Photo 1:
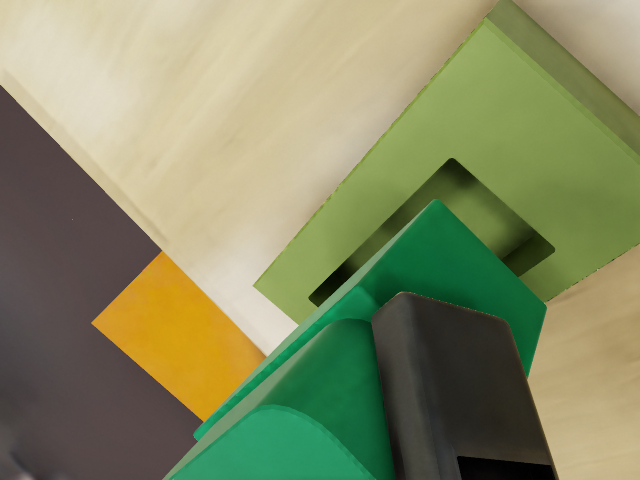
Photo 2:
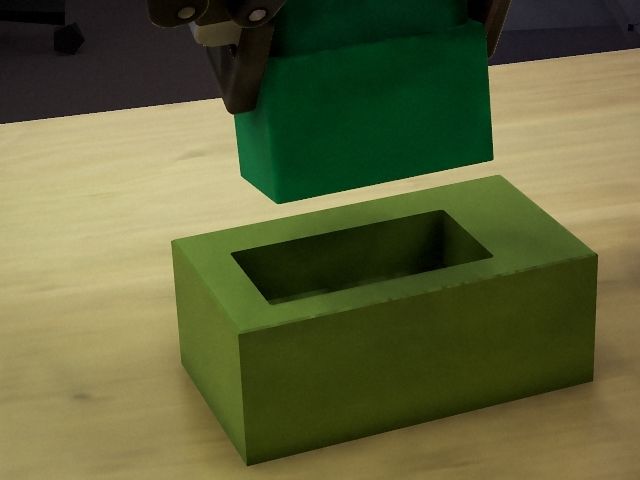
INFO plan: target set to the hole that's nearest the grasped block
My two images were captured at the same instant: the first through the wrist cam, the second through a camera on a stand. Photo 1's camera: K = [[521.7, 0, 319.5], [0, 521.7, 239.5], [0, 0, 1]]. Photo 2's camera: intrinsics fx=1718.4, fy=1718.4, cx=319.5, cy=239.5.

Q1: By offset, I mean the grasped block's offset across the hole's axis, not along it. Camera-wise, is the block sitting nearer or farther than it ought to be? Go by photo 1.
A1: nearer

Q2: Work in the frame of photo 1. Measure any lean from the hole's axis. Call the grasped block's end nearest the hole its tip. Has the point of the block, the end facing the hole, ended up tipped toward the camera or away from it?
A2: Away from it

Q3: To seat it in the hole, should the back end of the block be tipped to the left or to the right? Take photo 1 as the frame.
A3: right

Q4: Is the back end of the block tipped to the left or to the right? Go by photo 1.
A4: left
